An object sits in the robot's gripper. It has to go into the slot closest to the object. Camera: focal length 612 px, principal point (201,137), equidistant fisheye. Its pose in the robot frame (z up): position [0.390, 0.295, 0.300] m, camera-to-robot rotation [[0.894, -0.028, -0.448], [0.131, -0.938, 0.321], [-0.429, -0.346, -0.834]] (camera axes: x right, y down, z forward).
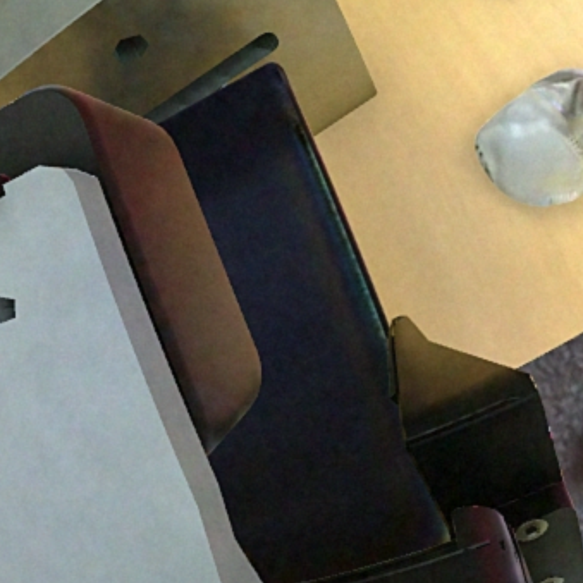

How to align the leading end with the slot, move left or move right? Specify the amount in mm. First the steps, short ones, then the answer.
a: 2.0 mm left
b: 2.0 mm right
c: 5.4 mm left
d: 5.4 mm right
Leading end at (187,112), slot at (186,98)
Gap along the axis ≈ 4.2 mm
Pushed straight in, it lands at (182,103)
Its miss has a component of 5.5 px left
Scale that way ≈ 2.78 px/mm
Offset = 5.5 / 2.78 = 2.0 mm
So: b
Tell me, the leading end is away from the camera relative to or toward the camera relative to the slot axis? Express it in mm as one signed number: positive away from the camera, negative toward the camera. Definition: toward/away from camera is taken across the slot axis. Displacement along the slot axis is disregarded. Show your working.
Leading end at (187,112), slot at (186,98)
Gap along the axis ≈ 4.2 mm
Pushed straight in, it lands at (182,103)
Its miss has a component of 3.1 px away from the camera
Scale that way ≈ 1.59 px/mm
Offset = 3.1 / 1.59 = 1.9 mm
So: 1.9
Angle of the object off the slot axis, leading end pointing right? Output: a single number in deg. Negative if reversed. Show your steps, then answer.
Leading end at (187,112)
50 mm back along its center line: (218,229)
If it were straight, that would be at (246,229)
The difference has a component of 24.5 px left
At about 3.2 px/mm, that's 24.5 / 3.2 = 7.7 mm
Its rear end leans asin(7.7 / 50) = 9° that way, so its leading end points right
So: 9
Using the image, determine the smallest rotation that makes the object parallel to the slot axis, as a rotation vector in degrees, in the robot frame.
[9, 6, 7]
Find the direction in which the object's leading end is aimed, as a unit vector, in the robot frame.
[-0.45, 0.87, -0.19]
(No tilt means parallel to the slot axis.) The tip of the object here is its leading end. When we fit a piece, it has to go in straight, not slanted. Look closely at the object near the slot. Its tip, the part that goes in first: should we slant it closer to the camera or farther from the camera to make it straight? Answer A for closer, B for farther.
A
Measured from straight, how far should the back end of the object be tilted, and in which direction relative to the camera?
9°, away from the camera
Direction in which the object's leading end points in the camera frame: [-0.21, -0.74, 0.64]
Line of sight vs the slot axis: 55 degrees
